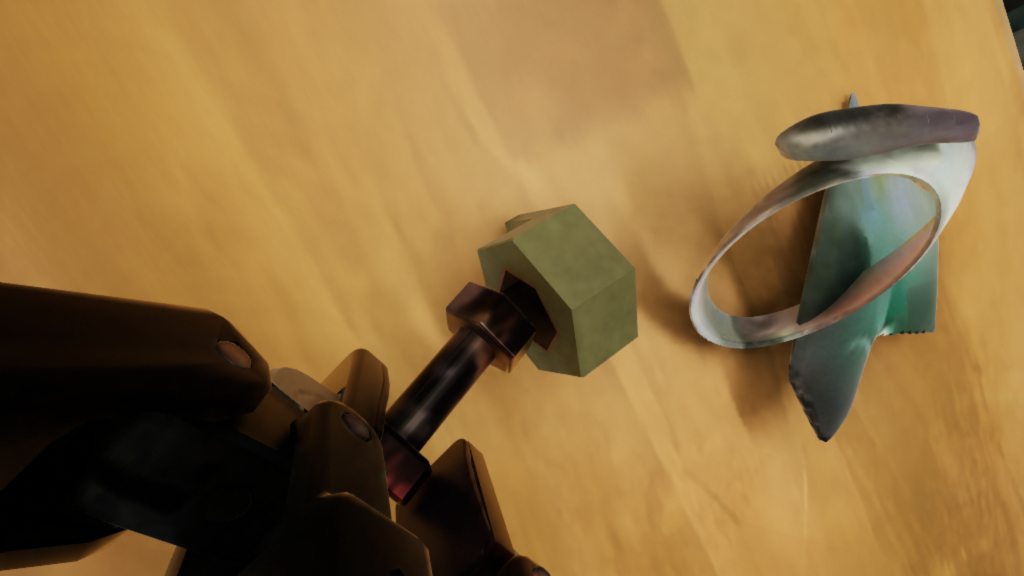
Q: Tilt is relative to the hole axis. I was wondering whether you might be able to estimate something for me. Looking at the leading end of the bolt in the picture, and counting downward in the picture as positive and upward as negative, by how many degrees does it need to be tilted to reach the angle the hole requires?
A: +17°
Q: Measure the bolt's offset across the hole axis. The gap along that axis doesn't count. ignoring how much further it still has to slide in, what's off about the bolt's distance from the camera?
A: it's too close
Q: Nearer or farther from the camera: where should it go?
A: farther
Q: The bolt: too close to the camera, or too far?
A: Too close
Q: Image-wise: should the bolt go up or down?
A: Down
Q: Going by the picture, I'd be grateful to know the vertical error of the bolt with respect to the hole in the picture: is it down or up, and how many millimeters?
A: Up, 3.0 mm
